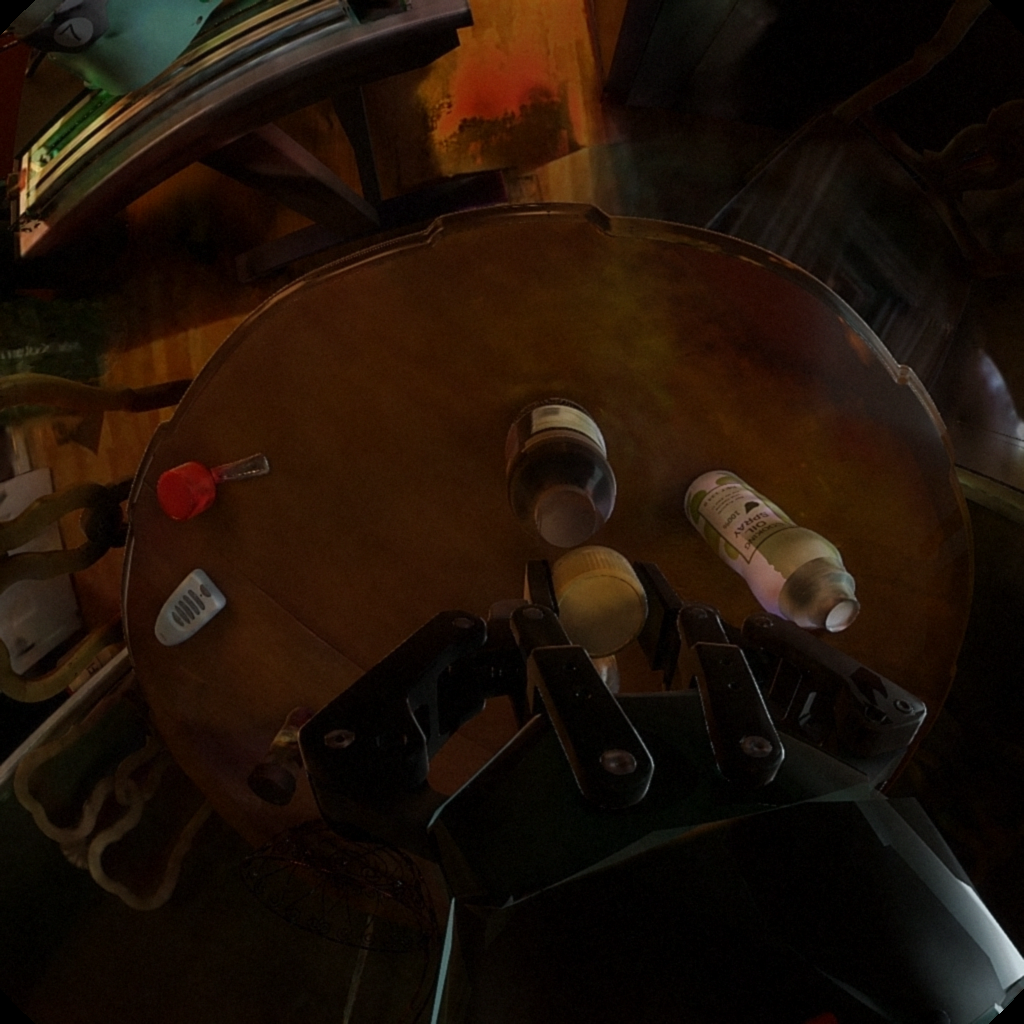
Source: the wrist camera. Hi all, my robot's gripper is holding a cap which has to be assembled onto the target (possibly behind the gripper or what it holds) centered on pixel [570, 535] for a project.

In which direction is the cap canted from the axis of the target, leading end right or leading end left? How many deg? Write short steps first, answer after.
Leading end at (590, 590)
20 mm back along its center line: (599, 617)
If it were straight, that would be at (596, 620)
The difference has a component of 3.6 px right
At about 3.2 px/mm, that's 3.6 / 3.2 = 1.1 mm
Its rear end leans asin(1.1 / 20) = 3° that way, so its leading end points left
=> left, 3°

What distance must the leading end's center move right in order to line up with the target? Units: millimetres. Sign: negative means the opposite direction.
-3.0

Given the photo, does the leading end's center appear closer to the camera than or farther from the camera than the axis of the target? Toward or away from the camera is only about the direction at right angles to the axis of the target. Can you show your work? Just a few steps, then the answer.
Leading end at (590, 590), target at (570, 535)
Gap along the axis ≈ 23.7 mm
Pushed straight on, it lands at (583, 562)
Its miss has a component of 28.8 px farther from the camera
Scale that way ≈ 2.35 px/mm
Offset = 28.8 / 2.35 = 12.3 mm
=> farther

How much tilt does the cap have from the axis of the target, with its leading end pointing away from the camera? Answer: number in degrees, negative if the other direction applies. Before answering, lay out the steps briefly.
If it were straight, the cap would be seen about 29° from end-on
It's seen about 27° from end-on
Its rear end leans 29 - 27 = 2° closer to the camera, so its leading end points farther from the camera
=> 2

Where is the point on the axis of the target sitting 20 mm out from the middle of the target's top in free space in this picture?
(574, 557)
